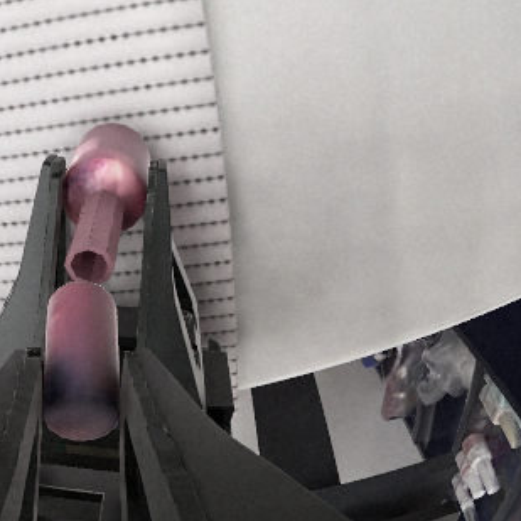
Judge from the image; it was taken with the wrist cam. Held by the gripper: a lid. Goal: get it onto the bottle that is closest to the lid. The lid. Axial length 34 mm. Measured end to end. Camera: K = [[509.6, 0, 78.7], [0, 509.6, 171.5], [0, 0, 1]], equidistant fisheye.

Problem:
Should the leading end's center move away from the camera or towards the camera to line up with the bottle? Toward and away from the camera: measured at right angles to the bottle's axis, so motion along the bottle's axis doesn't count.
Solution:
Towards

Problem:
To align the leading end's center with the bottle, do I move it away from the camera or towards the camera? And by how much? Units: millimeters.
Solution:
Towards, 4.8 mm

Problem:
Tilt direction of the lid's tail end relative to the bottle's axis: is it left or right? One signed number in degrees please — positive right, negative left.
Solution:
8

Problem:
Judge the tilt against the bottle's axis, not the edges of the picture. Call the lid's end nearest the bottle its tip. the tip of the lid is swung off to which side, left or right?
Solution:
left

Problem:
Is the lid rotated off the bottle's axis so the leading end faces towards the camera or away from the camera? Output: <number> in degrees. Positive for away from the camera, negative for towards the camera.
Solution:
3
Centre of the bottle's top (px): (89, 266)
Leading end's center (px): (81, 307)
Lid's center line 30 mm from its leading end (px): (81, 405)
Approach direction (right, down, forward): [0.14, -0.42, 0.90]
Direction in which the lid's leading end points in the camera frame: [0.01, -0.39, 0.92]
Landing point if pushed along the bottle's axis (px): (87, 281)
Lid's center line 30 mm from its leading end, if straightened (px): (59, 407)
